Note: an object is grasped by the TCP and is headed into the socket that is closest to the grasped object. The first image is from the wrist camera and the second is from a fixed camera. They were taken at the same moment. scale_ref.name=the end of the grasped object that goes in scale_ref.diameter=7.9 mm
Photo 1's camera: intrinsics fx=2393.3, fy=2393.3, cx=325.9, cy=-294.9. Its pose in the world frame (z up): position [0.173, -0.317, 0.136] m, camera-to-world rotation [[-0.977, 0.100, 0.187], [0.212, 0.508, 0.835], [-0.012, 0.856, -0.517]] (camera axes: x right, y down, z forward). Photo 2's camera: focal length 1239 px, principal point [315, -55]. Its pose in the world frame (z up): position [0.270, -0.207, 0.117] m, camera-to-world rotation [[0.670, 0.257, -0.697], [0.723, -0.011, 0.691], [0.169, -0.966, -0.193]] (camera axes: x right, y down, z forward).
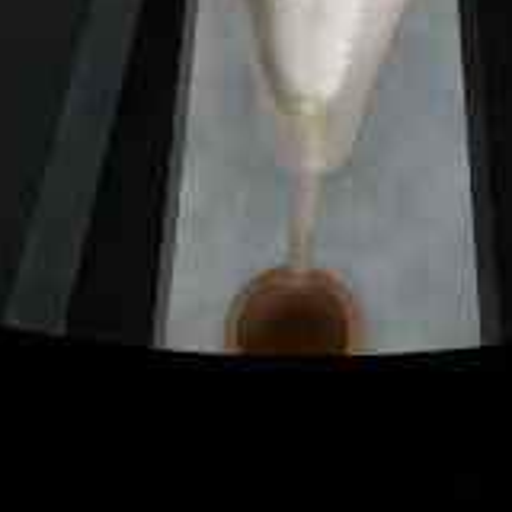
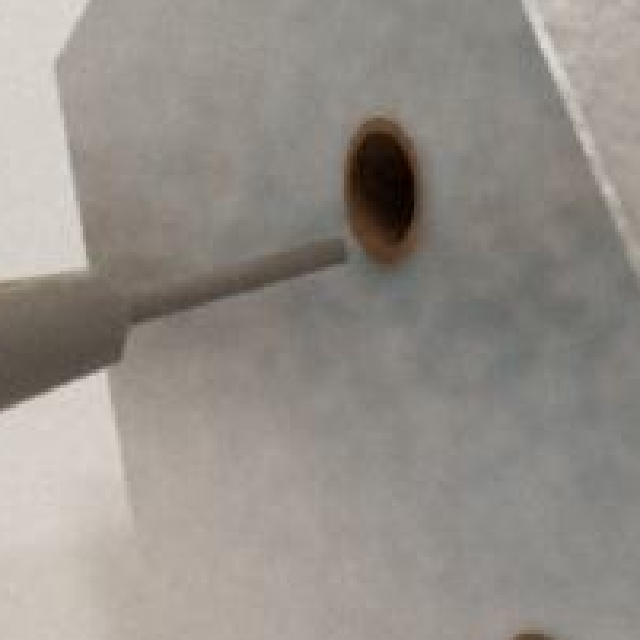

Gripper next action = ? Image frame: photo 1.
Swing the object's tail end 11° toward the viewer, pivoting on its leading end. Shift the object 0.48 cm toward the viewer. Then guide it straight in.
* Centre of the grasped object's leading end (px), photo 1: [299, 262]
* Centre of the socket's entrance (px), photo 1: [292, 333]
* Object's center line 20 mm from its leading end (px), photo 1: [308, 121]
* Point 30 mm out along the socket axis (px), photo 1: [301, 198]
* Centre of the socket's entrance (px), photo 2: [381, 189]
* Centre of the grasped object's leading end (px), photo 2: [341, 249]
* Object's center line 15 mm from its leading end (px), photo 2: [147, 302]
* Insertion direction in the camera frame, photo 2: [0.86, 0.05, 0.50]
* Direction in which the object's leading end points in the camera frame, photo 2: [0.88, -0.13, 0.45]
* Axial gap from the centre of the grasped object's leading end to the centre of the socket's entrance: 0.22 cm
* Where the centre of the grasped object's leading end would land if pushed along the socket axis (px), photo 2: [366, 247]
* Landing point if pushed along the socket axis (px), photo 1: [299, 271]
